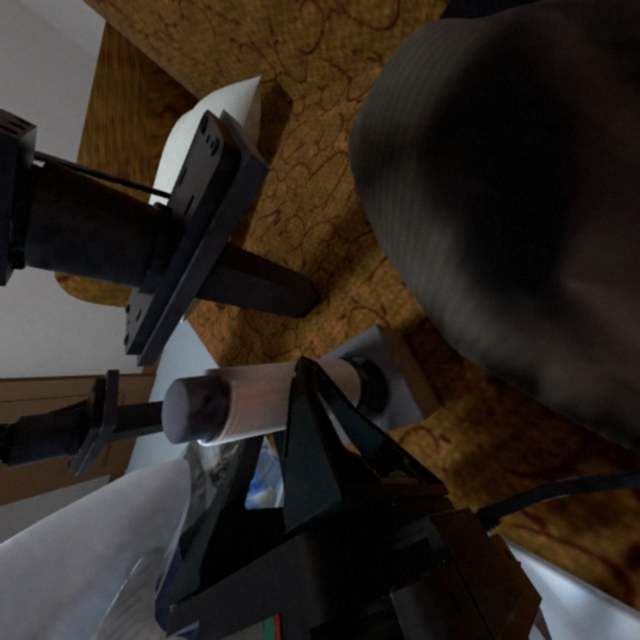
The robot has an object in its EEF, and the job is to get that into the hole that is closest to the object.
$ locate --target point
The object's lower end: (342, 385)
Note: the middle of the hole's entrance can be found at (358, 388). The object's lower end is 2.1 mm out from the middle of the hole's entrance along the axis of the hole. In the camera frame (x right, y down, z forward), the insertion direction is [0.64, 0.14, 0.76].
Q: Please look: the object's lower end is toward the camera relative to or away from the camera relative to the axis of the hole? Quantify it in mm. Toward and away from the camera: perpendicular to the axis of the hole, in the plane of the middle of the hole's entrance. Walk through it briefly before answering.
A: Leading end at (342, 385), hole at (358, 388)
Gap along the axis ≈ 2.1 mm
Pushed straight in, it lands at (343, 385)
Its miss has a component of 14.2 px away from the camera
Scale that way ≈ 1.04 px/mm
Offset = 14.2 / 1.04 = 13.7 mm
Final answer: away, 13.7 mm
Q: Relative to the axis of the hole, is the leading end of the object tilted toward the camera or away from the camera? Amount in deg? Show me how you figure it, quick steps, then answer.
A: If it were straight, the object would be seen about 34° from end-on
It's seen about 30° from end-on
Its rear end leans 34 - 30 = 4° toward the camera, so its leading end points away from the camera
Final answer: away, 4 degrees
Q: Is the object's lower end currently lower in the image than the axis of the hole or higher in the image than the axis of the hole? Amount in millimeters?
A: higher, 4.4 mm
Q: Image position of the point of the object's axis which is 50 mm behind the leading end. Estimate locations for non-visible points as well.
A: (304, 391)
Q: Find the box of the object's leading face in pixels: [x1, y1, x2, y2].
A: [319, 357, 368, 415]
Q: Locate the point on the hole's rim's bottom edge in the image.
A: (365, 421)
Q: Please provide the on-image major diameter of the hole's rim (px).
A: 65 px
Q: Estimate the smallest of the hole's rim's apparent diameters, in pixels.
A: 53 px
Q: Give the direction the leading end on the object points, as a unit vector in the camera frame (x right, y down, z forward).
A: [0.57, 0.16, 0.80]
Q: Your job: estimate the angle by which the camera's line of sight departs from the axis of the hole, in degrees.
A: 30 degrees
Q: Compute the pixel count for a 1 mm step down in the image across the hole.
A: 1.3
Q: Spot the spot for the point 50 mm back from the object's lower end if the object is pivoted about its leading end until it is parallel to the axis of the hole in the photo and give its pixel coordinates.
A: (300, 392)
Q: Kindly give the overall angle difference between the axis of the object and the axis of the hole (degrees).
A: 5 degrees
